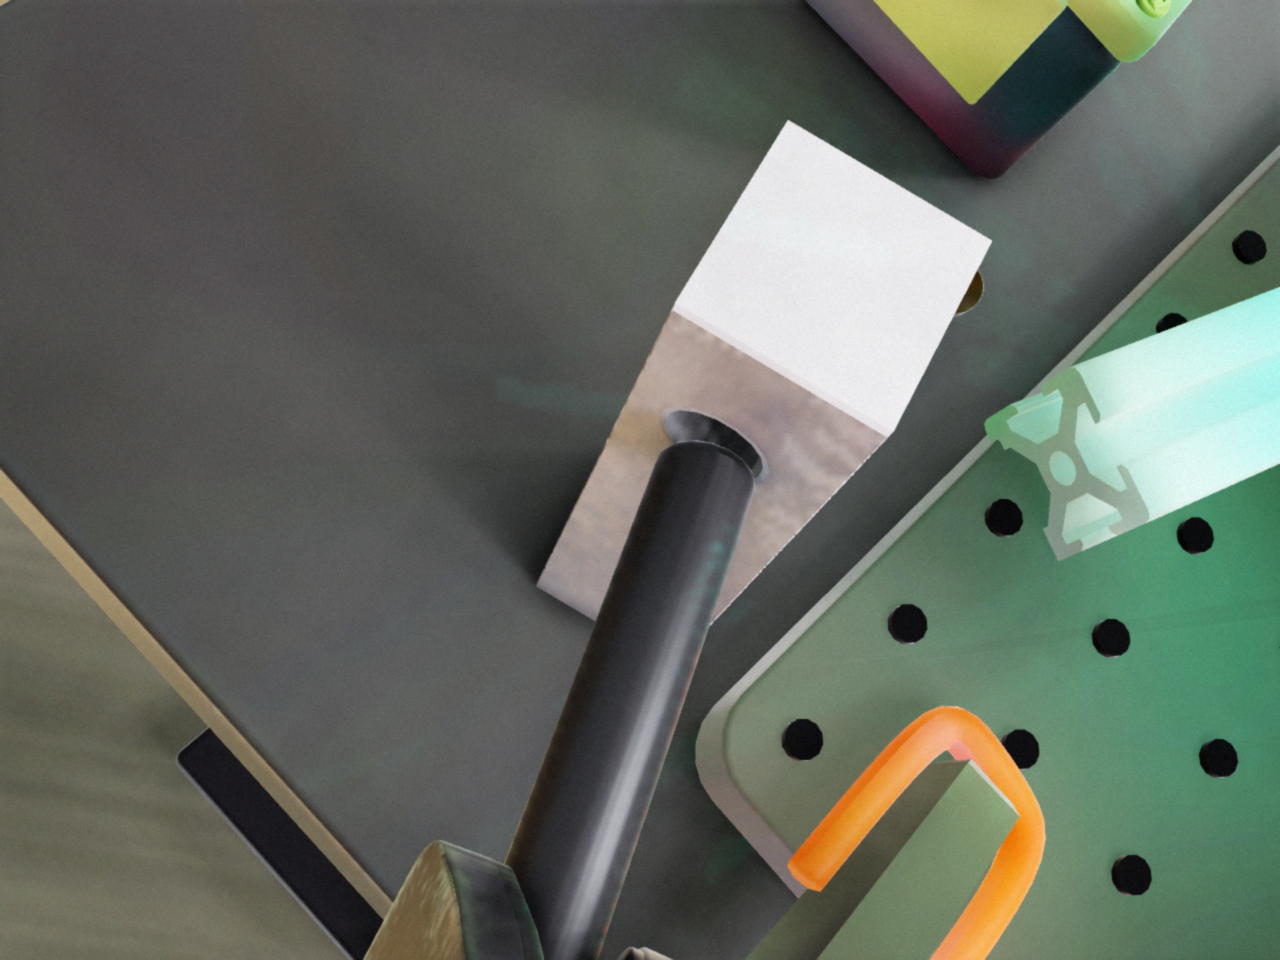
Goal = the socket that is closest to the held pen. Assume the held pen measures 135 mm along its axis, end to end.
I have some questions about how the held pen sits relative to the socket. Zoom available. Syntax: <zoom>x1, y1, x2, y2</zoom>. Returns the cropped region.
<zoom>460, 340, 890, 770</zoom>
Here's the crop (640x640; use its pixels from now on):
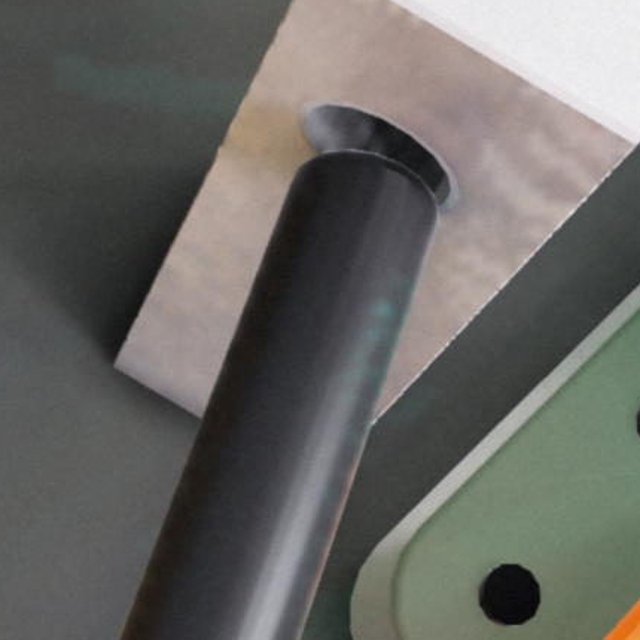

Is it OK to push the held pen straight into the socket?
Not yet. Tilt the held pen's rear end 9° left and 6° away from the camera, pivoting on its leading end. Move the held pen 0.6 mm left and 2.1 mm toward the camera. Then slide it straight in.

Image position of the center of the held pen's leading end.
(372, 182)

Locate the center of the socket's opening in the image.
(377, 157)

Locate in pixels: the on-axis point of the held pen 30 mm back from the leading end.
(243, 548)

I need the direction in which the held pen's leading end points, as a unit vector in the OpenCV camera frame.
[0.31, -0.81, 0.50]

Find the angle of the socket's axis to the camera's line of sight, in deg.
64°

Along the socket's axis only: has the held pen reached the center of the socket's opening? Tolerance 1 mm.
Yes

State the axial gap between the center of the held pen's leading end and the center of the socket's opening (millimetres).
0.9 mm

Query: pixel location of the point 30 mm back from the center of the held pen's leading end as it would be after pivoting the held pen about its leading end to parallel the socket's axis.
(172, 531)

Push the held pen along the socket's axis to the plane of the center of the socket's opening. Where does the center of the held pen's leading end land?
(378, 172)
